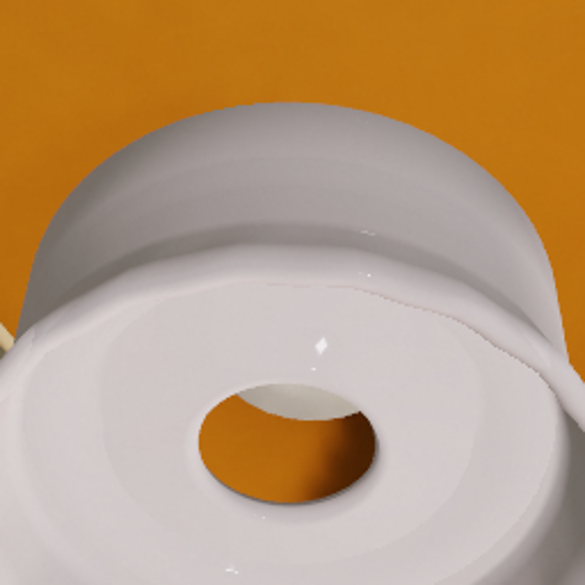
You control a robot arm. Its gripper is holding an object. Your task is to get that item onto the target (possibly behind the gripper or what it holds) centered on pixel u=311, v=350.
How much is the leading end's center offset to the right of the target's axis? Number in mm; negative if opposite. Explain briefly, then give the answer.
Leading end at [290, 324], target at [311, 350]
Gap along the axis ≈ 1.3 mm
Pushed straight on, it lands at [290, 315]
Its miss has a component of 21.5 px left
Scale that way ≈ 12.48 px/mm
Offset = 21.5 / 12.48 = 1.7 mm
Final answer: -1.7
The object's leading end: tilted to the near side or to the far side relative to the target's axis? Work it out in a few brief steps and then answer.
If it were straight, the object would be seen about 36° from end-on
It's seen about 39° from end-on
Its tail end leans 39 - 36 = 3° to the far side, so its leading end points to the near side
Final answer: Near side
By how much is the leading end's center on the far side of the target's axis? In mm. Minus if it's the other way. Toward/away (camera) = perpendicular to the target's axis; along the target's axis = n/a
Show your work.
Leading end at [290, 324], target at [311, 350]
Gap along the axis ≈ 1.3 mm
Pushed straight on, it lands at [290, 315]
Its miss has a component of 34.6 px to the near side
Scale that way ≈ 10.04 px/mm
Offset = 34.6 / 10.04 = 3.4 mm
Final answer: -3.4
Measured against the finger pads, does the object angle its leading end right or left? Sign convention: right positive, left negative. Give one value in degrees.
0
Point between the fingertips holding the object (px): [288, 351]
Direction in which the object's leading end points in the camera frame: [0.05, -0.59, 0.80]
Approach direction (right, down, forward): [0.05, -0.55, 0.83]
